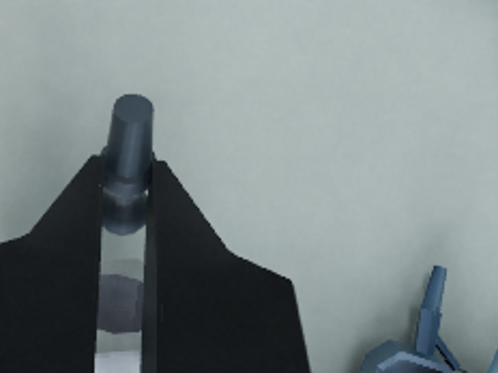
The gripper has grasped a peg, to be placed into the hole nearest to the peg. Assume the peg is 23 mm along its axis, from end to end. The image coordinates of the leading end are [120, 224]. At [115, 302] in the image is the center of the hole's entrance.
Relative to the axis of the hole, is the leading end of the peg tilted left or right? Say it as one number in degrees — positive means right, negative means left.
0
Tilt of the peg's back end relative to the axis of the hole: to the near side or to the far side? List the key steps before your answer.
If it were straight, the peg would be seen about 56° from end-on
It's seen about 36° from end-on
Its back end leans 56 - 36 = 20° to the near side, so its leading end points to the far side
Final answer: near side
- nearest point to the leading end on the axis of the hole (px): [124, 228]
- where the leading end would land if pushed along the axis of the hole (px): [112, 298]
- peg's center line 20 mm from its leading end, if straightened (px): [137, 91]
